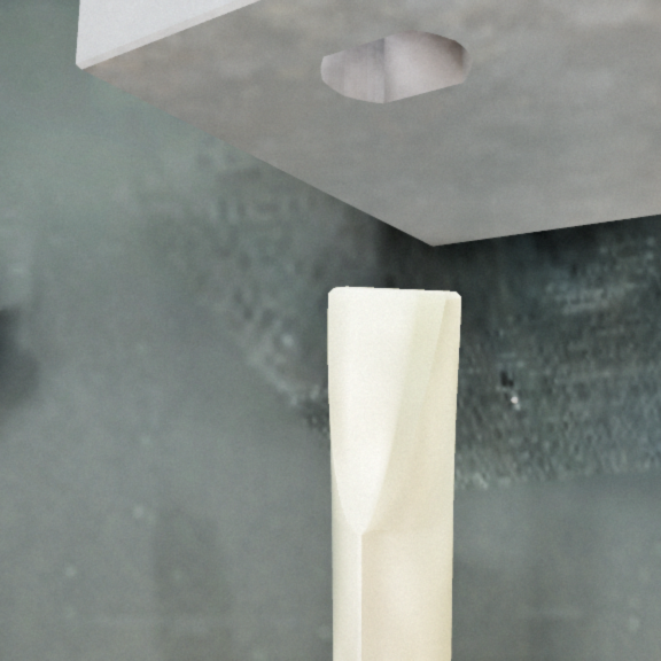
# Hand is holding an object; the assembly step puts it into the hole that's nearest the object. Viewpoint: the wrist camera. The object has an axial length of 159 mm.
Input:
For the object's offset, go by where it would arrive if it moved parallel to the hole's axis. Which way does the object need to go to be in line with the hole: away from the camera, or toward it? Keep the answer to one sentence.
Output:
It needs to go away from the camera.

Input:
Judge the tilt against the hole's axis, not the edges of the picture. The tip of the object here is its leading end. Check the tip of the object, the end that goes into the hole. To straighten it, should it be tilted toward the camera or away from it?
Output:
Away from it

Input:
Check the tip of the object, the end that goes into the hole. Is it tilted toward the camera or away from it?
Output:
Toward the camera

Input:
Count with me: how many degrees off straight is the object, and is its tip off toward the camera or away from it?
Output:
16 degrees, toward the camera.
